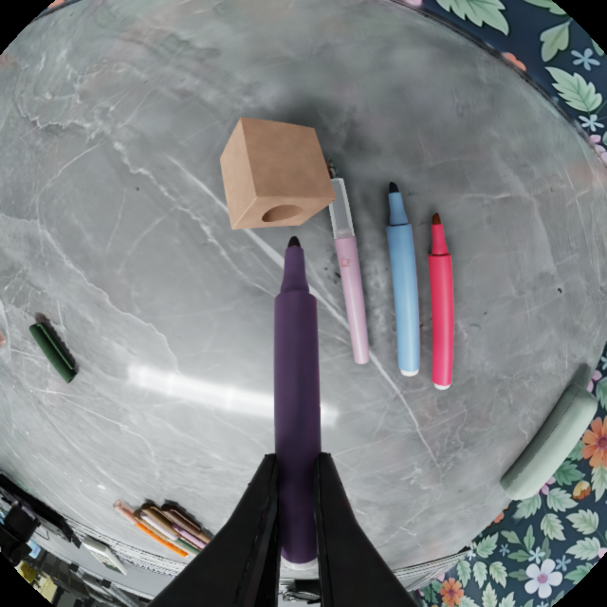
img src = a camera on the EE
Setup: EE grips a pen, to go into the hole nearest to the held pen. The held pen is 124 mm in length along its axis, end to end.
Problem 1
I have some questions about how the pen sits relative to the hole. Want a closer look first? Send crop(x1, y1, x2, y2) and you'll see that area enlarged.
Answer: crop(210, 180, 410, 380)
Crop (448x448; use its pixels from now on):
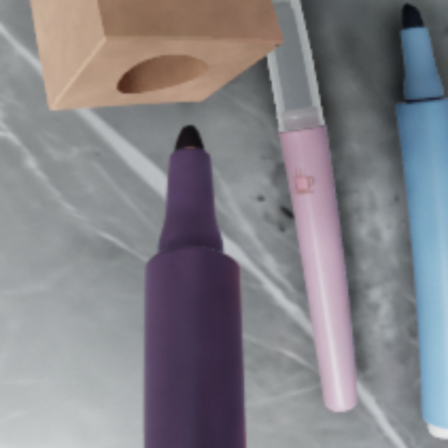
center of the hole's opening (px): (161, 74)
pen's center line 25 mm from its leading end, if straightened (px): (222, 261)
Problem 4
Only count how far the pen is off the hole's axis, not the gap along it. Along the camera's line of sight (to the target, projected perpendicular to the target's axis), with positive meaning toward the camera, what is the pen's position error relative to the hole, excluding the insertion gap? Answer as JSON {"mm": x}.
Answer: {"mm": 2.8}
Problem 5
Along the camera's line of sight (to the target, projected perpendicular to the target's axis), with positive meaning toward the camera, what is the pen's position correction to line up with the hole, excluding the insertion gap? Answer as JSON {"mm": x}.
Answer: {"mm": -2.8}
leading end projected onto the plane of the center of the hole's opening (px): (176, 65)
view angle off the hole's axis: 70 degrees
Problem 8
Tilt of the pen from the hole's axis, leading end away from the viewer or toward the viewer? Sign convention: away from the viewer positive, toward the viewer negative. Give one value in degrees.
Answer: 18
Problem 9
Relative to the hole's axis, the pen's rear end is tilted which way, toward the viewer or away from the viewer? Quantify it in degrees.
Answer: 18 degrees toward
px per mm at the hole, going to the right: 5.4
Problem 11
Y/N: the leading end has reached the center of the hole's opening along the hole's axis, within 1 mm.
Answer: no
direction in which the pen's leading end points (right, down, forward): [-0.02, -0.95, 0.32]
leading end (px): (190, 123)
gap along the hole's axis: 11.3 mm
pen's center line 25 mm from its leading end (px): (191, 256)
